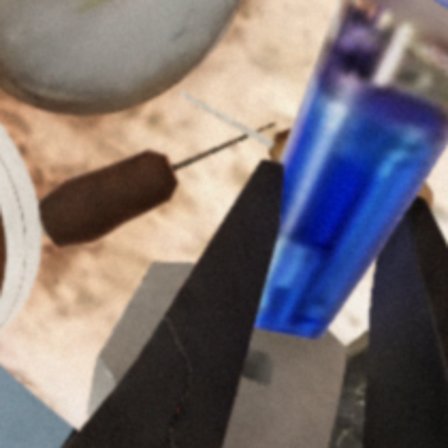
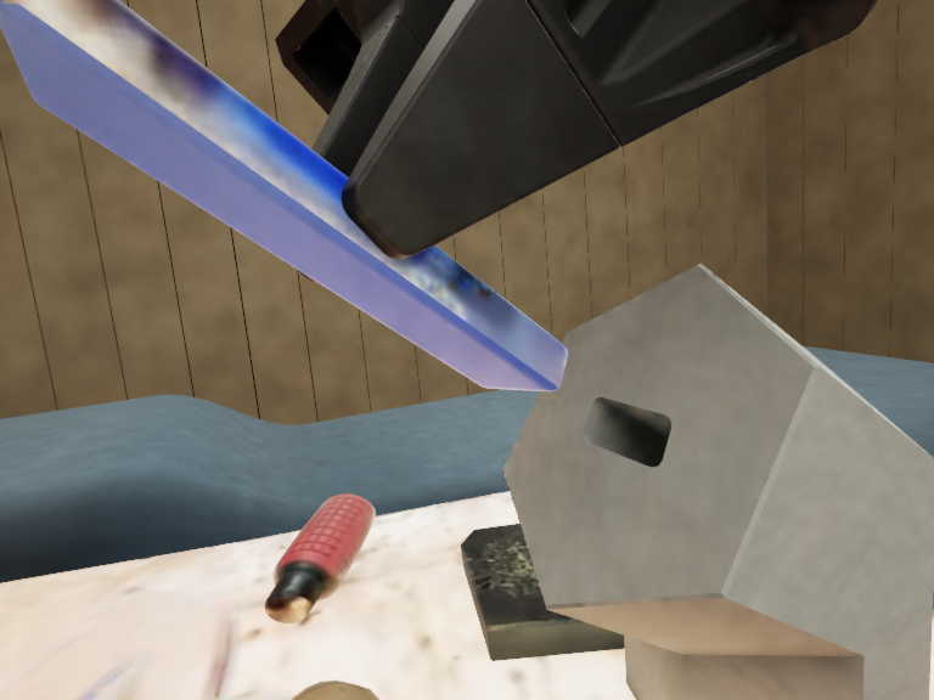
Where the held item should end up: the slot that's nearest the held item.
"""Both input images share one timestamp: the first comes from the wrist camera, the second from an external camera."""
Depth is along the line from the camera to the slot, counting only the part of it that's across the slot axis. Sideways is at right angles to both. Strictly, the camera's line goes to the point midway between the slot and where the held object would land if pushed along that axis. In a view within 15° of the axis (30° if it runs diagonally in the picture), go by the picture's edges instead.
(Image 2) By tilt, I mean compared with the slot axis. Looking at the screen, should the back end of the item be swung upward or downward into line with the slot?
downward
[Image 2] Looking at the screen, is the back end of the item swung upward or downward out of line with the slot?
upward
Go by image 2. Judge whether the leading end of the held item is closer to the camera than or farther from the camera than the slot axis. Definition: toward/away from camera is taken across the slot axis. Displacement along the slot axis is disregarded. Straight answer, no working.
farther
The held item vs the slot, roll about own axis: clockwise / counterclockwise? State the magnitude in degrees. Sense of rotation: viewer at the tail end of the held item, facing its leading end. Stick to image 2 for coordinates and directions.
counterclockwise, 11°
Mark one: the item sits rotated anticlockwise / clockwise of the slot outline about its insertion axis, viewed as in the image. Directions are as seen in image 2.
anticlockwise
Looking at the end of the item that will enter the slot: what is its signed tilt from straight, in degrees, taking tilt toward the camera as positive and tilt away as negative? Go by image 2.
-5°
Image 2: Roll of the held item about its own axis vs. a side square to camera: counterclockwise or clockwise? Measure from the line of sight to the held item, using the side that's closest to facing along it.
counterclockwise
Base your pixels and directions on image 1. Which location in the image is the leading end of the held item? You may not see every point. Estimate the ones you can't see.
(275, 319)
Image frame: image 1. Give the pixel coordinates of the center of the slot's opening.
(234, 356)
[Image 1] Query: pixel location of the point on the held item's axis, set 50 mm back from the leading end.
(355, 160)
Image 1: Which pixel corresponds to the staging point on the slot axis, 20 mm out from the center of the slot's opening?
(259, 317)
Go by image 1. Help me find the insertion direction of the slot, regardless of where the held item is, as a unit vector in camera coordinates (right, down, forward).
[-0.38, 0.74, 0.56]
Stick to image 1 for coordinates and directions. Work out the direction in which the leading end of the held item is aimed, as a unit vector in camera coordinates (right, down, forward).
[-0.29, 0.74, 0.61]
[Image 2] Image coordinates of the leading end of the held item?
(527, 371)
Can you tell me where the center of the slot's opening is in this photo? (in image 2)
(624, 429)
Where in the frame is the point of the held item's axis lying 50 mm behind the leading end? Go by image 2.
(278, 197)
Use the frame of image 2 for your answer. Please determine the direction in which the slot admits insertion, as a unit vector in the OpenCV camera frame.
[0.78, 0.43, 0.45]
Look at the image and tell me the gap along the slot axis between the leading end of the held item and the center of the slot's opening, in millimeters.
22.9 mm
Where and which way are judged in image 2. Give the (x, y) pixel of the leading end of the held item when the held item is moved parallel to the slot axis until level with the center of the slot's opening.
(615, 421)
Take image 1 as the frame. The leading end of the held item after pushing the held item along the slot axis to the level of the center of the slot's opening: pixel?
(244, 363)
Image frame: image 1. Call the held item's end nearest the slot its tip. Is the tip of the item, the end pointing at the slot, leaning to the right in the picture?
Yes
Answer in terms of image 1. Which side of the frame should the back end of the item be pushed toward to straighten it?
Right
